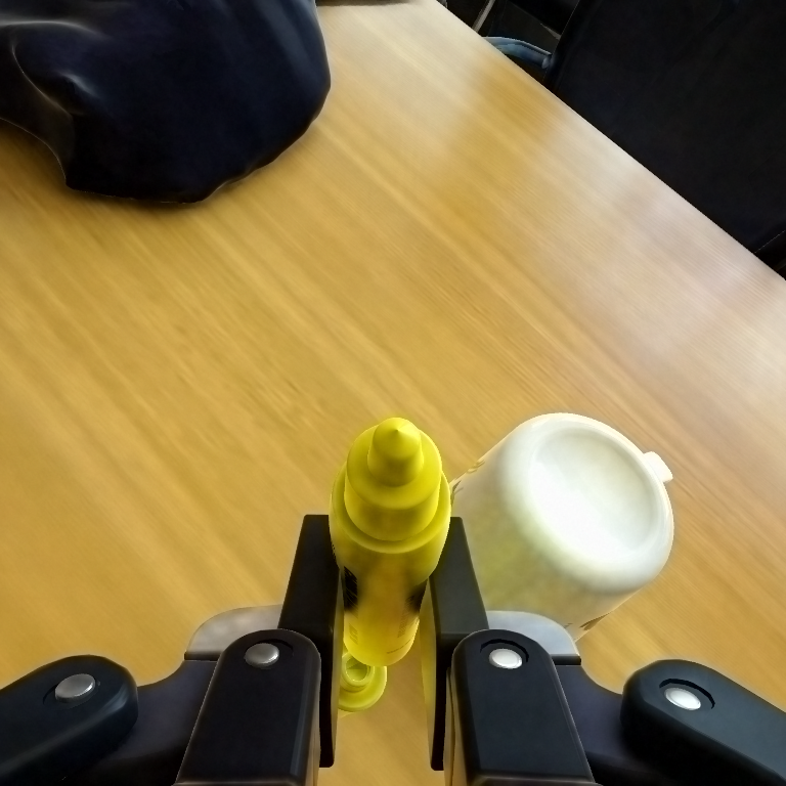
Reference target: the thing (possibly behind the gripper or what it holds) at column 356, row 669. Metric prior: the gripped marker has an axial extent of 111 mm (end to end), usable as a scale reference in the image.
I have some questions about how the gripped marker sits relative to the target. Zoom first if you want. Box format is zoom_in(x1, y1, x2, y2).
zoom_in(340, 580, 470, 710)
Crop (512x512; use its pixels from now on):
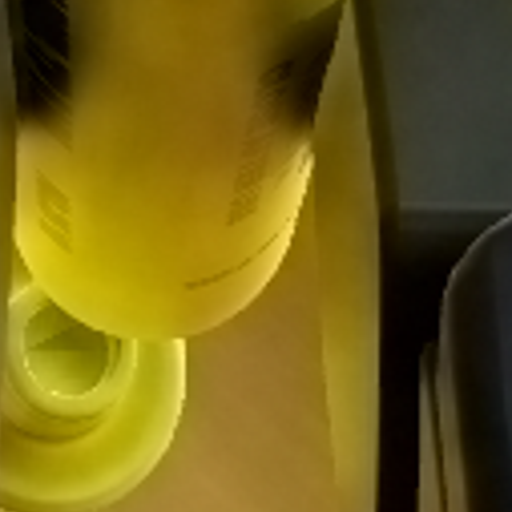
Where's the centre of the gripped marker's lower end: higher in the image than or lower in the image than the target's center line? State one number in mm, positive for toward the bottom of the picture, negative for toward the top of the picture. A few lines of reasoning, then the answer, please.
Leading end at [152, 190], target at [63, 351]
Gap along the axis ≈ 10.4 mm
Pushed straight on, it lands at [109, 232]
Its miss has a component of 122.1 px toward the top of the picture
Scale that way ≈ 15.99 px/mm
Offset = 122.1 / 15.99 = 7.6 mm
So: -7.6
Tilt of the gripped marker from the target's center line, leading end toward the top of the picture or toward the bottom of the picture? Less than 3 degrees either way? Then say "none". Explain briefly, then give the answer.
Leading end at [152, 190]
30 mm back along its center line: [163, 81]
If it were straight, that would be at [302, 44]
The difference has a component of 43.8 px toward the bottom of the picture
At about 18.51 px/mm, that's 43.8 / 18.51 = 2.4 mm
Its rear end leans asin(2.4 / 30) = 5° that way, so its leading end points toward the top of the picture
So: up
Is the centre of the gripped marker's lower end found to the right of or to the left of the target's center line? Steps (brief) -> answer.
Leading end at [152, 190], target at [63, 351]
Gap along the axis ≈ 10.4 mm
Pushed straight on, it lands at [109, 232]
Its miss has a component of 43.0 px to the right
Scale that way ≈ 14.86 px/mm
Offset = 43.0 / 14.86 = 2.9 mm
So: right
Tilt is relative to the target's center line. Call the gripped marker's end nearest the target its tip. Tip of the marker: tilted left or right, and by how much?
Right by 15°
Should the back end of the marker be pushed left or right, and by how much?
Right, 15°
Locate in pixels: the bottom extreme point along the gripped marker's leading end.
[150, 344]
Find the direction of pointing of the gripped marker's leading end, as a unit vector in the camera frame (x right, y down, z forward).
[-0.04, 0.50, 0.87]
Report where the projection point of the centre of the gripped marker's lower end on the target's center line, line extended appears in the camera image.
[105, 314]
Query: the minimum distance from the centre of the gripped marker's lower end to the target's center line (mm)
8.2 mm
